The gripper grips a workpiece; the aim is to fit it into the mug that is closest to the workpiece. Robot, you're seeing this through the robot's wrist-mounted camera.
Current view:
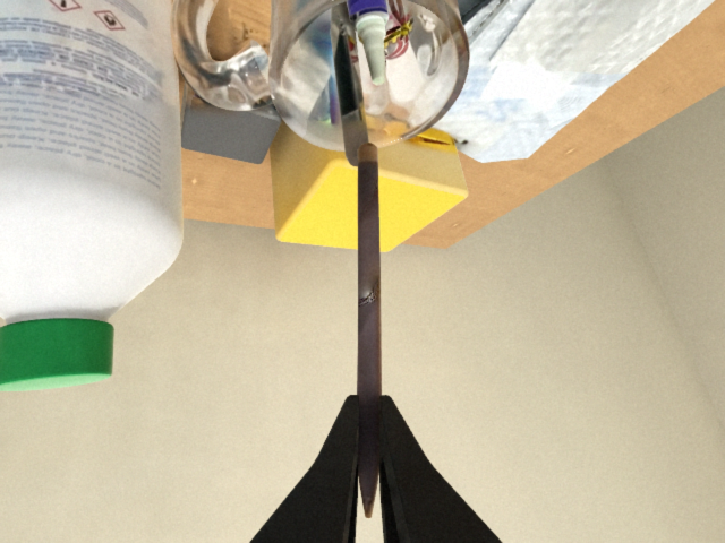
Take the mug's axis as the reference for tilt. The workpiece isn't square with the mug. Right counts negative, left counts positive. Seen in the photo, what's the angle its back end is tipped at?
8°

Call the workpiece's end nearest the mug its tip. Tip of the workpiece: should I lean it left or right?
Left.

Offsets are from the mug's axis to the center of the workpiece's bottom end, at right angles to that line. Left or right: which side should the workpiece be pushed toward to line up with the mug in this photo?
right

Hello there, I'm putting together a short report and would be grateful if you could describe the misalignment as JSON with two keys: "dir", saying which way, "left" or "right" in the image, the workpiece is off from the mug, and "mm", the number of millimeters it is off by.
{"dir": "left", "mm": 5.0}

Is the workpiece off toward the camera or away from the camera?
away from the camera

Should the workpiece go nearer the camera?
Yes
